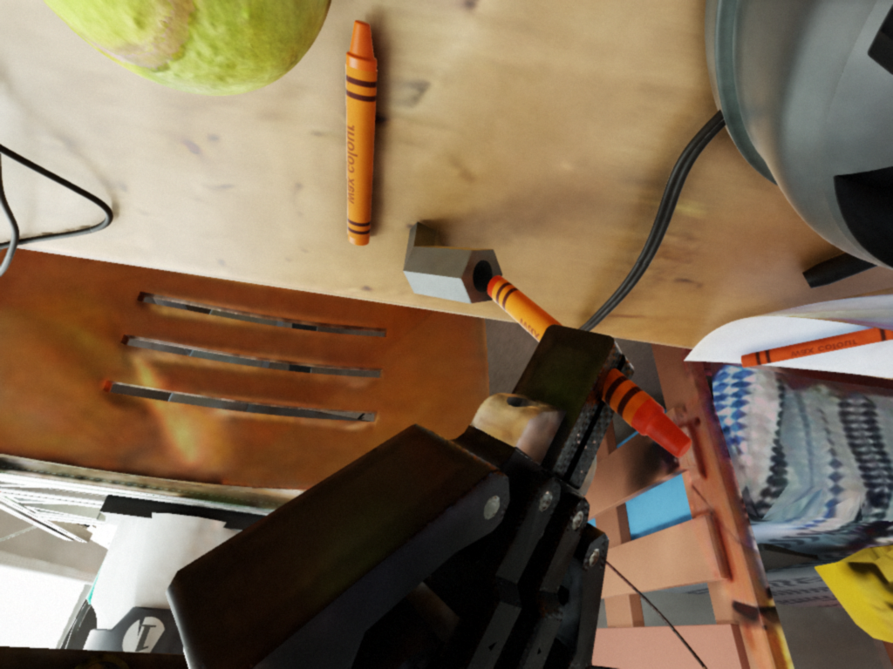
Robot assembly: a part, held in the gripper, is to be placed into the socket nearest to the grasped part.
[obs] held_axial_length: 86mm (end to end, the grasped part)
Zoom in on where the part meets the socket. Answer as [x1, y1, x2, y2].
[470, 210, 600, 340]
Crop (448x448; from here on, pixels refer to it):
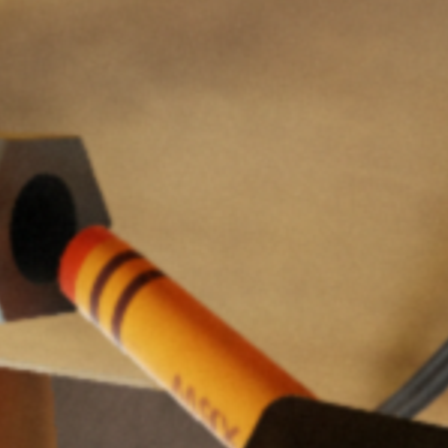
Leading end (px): (84, 260)
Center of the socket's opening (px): (43, 229)
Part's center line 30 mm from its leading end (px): (244, 398)
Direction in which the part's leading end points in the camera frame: [-0.41, -0.51, 0.76]
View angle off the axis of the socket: 47 degrees
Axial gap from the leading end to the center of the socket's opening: 3.3 mm
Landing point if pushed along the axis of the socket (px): (61, 257)
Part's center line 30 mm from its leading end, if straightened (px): (324, 293)
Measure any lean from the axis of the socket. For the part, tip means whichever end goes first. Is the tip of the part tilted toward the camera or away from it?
away
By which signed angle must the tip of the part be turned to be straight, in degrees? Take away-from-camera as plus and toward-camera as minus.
-13°
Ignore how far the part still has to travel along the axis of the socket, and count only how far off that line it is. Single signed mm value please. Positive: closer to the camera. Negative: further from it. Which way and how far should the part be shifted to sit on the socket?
3.4
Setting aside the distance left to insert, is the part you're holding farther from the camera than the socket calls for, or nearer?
Farther
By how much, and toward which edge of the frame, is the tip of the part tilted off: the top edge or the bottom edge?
20° toward the top edge
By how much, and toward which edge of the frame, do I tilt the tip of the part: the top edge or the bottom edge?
20° toward the bottom edge
